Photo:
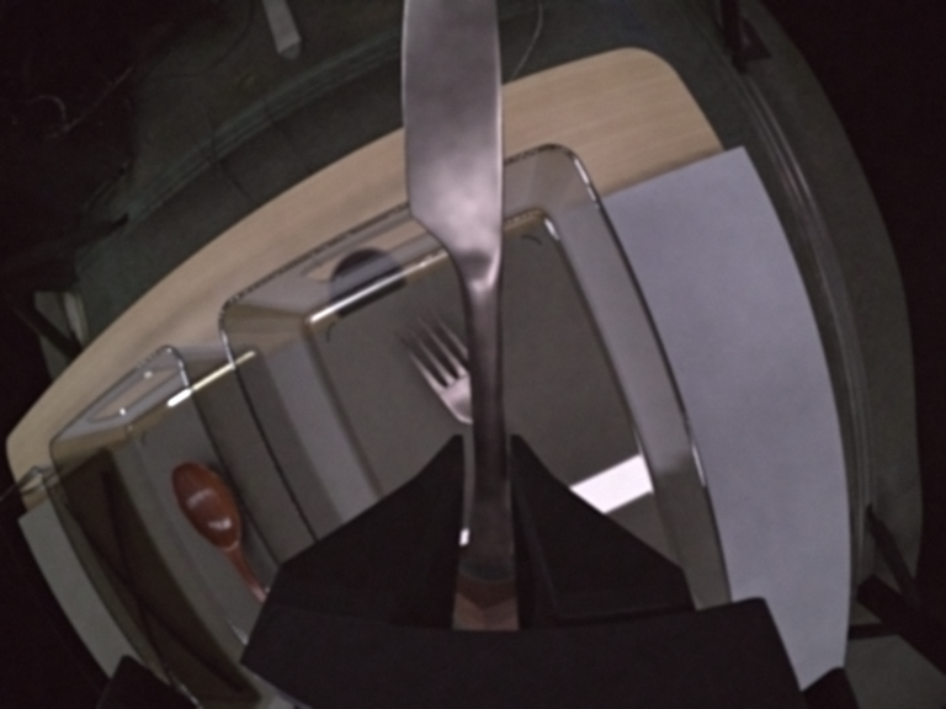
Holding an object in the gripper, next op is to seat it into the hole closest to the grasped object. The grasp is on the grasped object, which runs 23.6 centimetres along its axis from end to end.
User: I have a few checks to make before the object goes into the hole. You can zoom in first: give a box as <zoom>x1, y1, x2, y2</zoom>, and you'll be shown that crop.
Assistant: <zoom>400, 450, 560, 610</zoom>
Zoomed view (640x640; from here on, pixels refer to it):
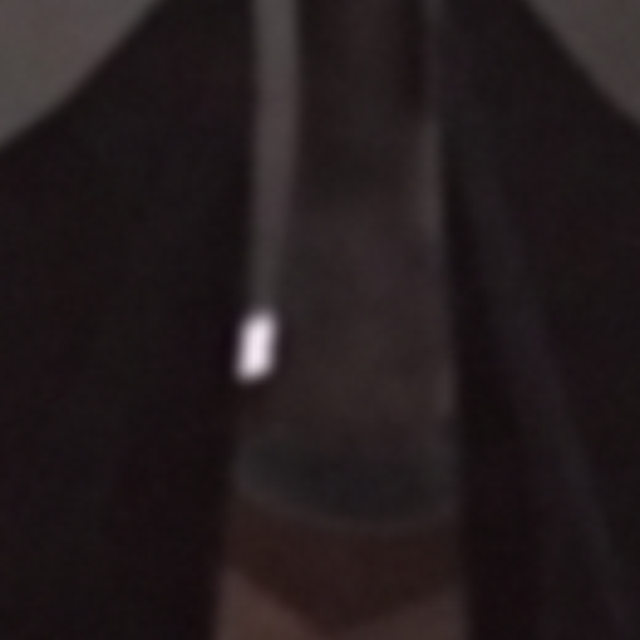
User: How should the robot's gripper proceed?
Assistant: Tilt the object's tail end 5 deg toward the viewer, pivoting on its leading end. Shift the object 2.9 mm toward the viewer. Then guide it straight in.
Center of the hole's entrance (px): x=353, y=476
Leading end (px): x=355, y=450
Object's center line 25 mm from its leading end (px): x=349, y=312
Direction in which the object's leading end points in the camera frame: [0.05, 0.86, 0.51]
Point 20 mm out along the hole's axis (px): x=344, y=386
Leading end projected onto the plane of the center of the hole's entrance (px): x=355, y=450
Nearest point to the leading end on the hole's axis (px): x=352, y=475
